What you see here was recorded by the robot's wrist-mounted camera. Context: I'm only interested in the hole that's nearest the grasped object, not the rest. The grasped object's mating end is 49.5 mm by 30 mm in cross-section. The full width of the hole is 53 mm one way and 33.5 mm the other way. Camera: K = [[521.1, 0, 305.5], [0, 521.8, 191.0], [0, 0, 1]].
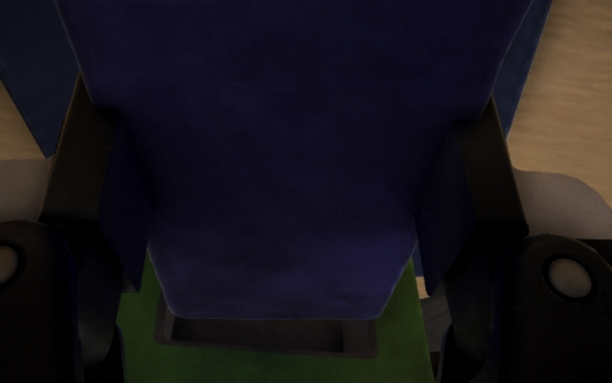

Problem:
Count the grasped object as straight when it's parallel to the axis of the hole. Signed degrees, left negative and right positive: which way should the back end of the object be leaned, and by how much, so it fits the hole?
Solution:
+5°
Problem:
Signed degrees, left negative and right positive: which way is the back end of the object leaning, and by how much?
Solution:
-5°
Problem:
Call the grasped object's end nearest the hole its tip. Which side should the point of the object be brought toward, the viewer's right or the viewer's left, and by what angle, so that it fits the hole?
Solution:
The viewer's left, 5°
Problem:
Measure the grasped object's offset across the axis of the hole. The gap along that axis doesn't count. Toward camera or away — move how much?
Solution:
1.9 mm away from the camera.
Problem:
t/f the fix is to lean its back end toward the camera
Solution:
false
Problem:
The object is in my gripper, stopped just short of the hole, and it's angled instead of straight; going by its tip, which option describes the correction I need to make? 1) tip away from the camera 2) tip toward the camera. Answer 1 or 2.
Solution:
2
